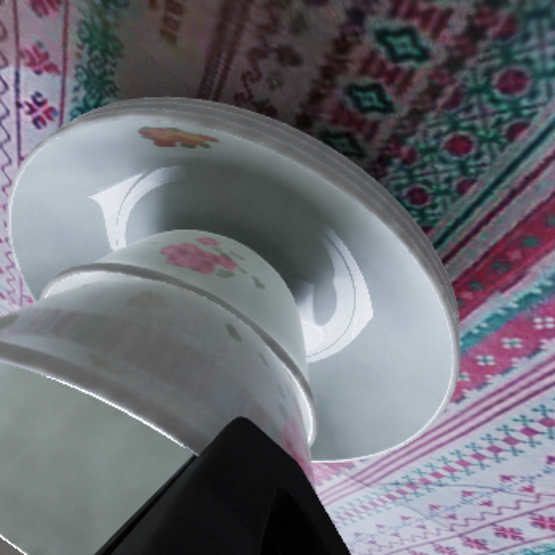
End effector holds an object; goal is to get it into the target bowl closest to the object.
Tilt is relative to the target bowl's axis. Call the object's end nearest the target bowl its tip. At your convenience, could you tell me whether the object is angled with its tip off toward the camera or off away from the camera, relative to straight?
Away

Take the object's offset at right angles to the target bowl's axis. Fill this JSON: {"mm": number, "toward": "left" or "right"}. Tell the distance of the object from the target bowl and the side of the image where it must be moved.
{"mm": 1.0, "toward": "left"}

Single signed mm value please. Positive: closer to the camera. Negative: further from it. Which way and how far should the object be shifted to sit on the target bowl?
-33.7

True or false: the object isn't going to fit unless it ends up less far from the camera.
False

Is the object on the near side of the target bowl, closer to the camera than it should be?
Yes
